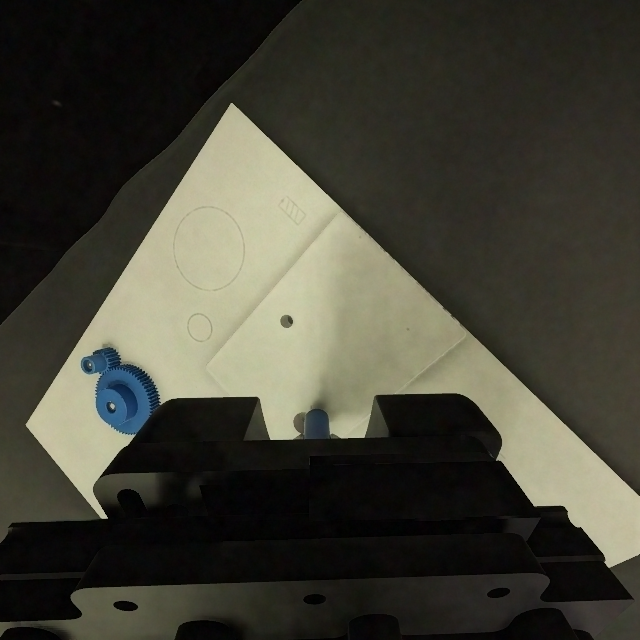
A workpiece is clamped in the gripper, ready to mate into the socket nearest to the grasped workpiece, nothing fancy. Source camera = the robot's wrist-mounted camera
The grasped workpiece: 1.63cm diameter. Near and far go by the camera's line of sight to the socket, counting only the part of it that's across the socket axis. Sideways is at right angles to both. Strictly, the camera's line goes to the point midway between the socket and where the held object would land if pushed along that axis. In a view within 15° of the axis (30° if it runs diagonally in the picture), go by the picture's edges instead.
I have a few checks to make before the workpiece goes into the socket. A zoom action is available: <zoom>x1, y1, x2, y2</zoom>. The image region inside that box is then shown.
<zoom>260, 360, 360, 460</zoom>
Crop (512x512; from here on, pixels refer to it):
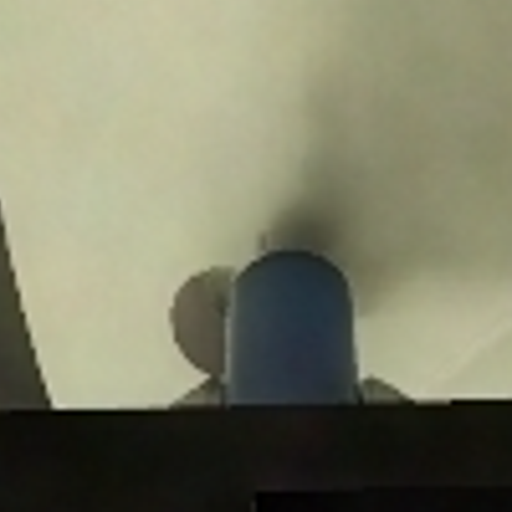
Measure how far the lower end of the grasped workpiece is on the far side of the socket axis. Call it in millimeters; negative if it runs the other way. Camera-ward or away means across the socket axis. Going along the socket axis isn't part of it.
-11
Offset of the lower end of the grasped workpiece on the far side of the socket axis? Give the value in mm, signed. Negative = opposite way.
-11
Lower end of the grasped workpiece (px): [290, 300]
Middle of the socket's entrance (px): [228, 326]
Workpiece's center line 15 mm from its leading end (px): [291, 380]
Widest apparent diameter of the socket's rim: 125 px
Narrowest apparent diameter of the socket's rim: 107 px
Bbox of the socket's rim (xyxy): [170, 268, 287, 383]
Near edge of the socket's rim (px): [254, 277]
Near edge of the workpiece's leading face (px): [317, 252]
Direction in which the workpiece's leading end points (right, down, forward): [-0.02, -0.27, 0.96]
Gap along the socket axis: 4 mm
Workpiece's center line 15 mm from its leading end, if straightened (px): [258, 362]
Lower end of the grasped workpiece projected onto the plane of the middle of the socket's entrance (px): [297, 287]
